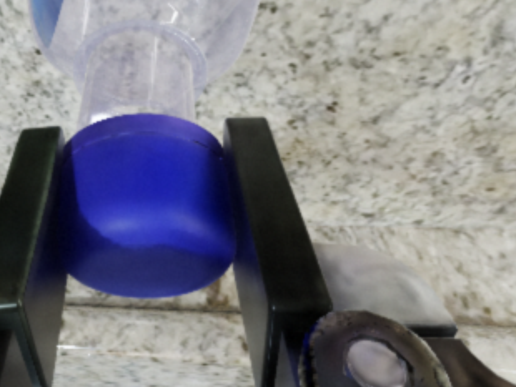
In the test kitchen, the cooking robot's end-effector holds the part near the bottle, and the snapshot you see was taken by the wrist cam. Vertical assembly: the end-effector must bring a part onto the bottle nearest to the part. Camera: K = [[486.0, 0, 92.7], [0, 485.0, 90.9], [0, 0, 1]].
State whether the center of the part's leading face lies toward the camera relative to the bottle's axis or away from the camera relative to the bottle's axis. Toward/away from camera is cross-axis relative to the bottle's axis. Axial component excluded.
Toward
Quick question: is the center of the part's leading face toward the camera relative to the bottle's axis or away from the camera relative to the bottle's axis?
Toward
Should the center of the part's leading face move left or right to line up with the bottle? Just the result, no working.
Left
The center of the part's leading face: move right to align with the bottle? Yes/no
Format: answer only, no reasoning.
No
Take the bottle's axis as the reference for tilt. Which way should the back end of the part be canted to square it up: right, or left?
It should be canted left.
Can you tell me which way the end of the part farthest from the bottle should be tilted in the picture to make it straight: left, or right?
Left
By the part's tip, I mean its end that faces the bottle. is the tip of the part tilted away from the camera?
no
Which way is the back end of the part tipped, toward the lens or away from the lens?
Away from the lens
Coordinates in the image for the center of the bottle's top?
[135, 141]
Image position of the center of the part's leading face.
[141, 164]
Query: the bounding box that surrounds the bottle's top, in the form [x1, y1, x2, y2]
[75, 99, 197, 178]
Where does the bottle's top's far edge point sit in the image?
[133, 178]
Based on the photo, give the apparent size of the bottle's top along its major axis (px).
122
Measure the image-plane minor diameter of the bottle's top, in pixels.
79
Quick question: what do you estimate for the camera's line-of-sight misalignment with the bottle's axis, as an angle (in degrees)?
49
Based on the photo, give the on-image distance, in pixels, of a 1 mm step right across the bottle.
4.8
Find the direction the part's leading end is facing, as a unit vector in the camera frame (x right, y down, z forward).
[0.04, -0.74, 0.67]
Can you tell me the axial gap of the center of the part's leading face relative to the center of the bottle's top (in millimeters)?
9.7
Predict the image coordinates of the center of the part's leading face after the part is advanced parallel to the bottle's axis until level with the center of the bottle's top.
[143, 126]
